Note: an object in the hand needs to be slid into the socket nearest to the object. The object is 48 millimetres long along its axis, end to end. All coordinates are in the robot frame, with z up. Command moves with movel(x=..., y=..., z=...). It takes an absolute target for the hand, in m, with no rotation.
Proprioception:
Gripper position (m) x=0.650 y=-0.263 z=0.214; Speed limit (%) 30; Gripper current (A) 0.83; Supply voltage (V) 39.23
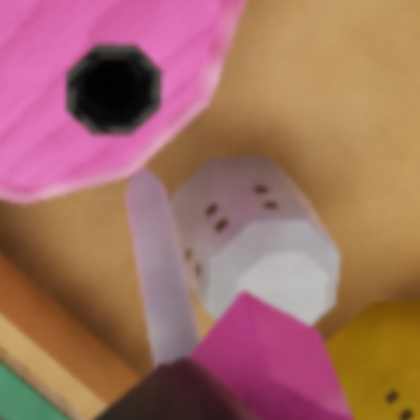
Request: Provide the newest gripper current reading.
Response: 0.83 A
